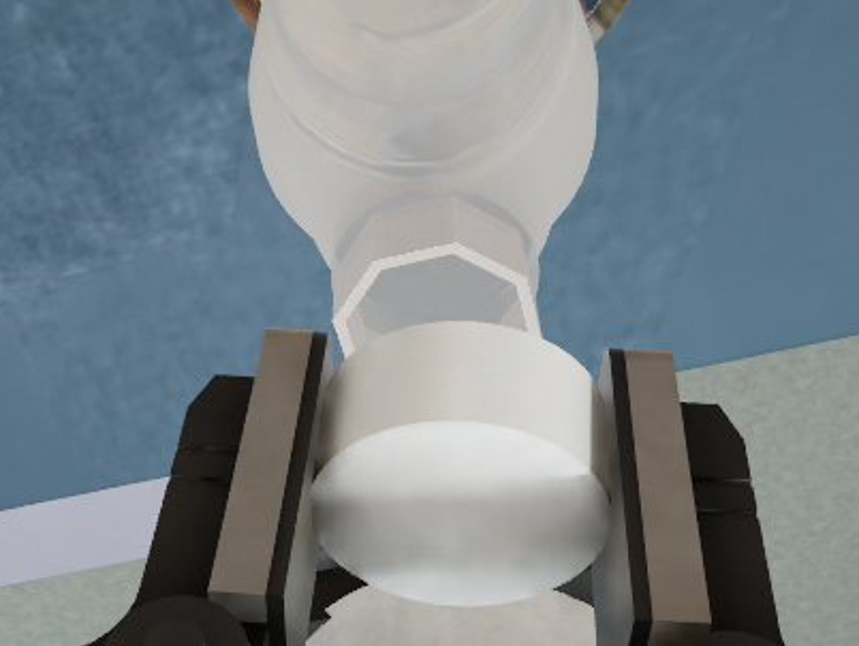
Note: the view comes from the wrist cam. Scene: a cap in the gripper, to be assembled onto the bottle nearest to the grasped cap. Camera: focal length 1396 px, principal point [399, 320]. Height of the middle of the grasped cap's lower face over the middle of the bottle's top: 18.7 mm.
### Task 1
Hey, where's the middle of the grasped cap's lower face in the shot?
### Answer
[462, 421]
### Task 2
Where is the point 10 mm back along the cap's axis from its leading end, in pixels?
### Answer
[459, 495]
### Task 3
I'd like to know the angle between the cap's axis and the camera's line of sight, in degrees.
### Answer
49
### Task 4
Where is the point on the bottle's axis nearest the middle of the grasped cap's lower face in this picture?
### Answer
[444, 433]
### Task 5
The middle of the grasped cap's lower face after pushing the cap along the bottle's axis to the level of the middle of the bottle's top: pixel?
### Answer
[454, 320]
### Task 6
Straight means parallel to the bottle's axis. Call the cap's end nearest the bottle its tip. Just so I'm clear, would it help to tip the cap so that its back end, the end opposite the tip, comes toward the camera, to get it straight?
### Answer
Yes
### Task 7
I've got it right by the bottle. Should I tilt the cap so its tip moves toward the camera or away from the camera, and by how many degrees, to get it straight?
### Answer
Tip away from the camera, 10°
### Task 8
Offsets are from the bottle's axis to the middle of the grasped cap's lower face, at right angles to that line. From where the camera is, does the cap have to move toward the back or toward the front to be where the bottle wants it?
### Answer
back
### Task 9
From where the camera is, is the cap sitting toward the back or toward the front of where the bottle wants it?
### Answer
front
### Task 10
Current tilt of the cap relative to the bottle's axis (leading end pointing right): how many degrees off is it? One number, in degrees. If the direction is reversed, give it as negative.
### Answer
+5
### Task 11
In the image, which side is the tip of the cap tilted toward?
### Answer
Right
